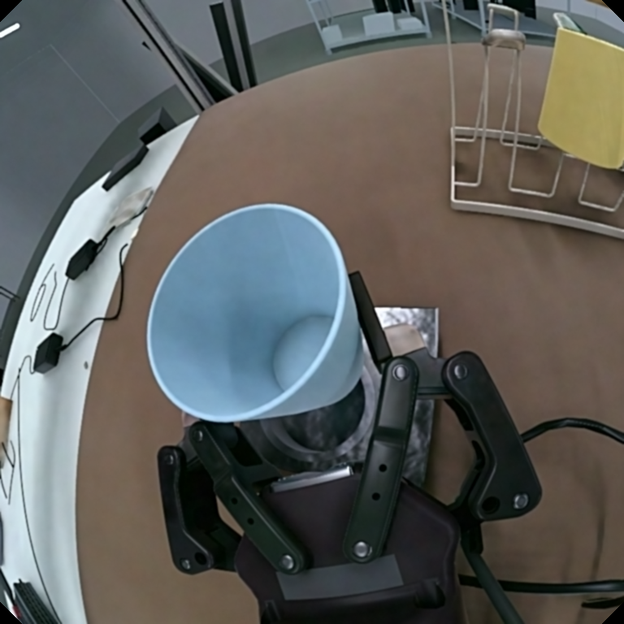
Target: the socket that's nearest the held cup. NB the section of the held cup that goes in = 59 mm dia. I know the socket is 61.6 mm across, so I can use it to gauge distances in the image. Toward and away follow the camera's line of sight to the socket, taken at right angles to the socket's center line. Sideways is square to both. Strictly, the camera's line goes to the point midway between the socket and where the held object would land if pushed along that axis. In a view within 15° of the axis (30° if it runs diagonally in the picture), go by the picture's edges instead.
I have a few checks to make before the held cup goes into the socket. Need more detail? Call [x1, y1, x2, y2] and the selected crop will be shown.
[80, 190, 410, 520]
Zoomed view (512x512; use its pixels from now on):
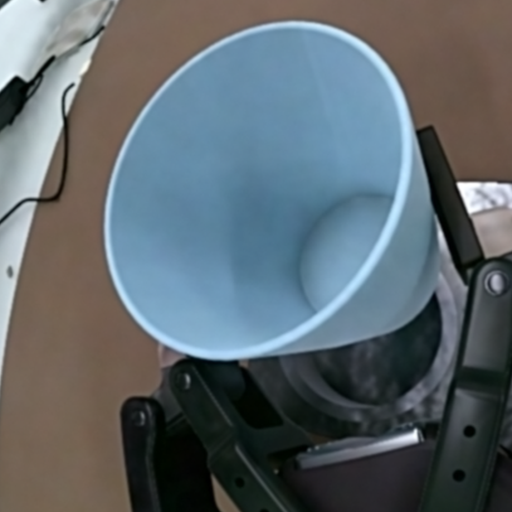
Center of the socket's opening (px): (360, 326)
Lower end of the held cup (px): (366, 262)
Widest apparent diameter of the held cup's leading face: 147 px
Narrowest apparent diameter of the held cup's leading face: 137 px
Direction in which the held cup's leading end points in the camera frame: [0.34, 0.35, 0.87]
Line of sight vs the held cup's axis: 22.6°
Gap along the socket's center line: 11.1 mm
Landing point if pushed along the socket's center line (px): (376, 270)
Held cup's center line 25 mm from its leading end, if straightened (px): (340, 241)
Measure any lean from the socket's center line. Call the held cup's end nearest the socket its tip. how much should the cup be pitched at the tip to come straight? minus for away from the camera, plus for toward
+1.7°
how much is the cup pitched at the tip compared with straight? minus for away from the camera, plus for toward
-1.7°
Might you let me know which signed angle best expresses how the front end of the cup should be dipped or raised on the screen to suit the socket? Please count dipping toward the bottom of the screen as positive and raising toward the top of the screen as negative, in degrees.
+2.7°
